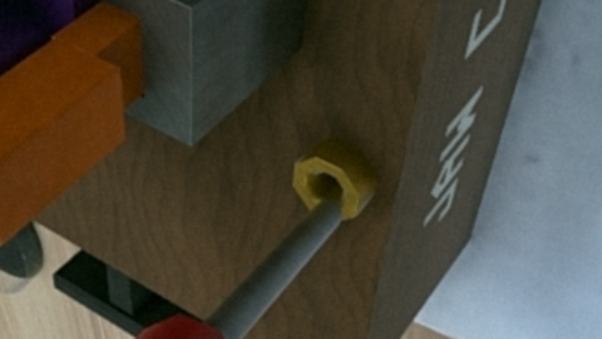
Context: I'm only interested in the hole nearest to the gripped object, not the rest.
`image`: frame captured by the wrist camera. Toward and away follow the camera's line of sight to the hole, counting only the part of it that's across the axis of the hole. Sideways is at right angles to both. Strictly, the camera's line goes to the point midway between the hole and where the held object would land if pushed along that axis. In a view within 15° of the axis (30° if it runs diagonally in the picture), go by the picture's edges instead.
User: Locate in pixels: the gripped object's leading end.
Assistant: x=336, y=204
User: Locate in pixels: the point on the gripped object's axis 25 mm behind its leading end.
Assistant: x=300, y=244
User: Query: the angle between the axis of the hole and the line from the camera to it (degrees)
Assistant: 50
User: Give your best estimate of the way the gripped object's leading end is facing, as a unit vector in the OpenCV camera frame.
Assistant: [0.37, -0.28, 0.89]
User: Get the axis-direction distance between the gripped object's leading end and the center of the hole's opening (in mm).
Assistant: 2.9
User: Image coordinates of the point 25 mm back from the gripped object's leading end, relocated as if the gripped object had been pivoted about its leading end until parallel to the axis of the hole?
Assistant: x=271, y=278
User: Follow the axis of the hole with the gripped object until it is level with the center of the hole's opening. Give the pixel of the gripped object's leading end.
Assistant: x=344, y=196
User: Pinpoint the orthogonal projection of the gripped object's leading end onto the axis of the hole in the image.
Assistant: x=317, y=198
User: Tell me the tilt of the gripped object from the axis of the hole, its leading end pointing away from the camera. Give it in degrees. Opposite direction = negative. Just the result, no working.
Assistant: 26
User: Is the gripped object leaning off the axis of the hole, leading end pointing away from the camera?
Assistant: Yes
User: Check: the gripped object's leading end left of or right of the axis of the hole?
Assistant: Right
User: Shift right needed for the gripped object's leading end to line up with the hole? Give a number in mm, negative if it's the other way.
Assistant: -3.8
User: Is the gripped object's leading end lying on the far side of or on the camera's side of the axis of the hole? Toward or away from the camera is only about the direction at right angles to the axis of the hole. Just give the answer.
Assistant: Camera's side
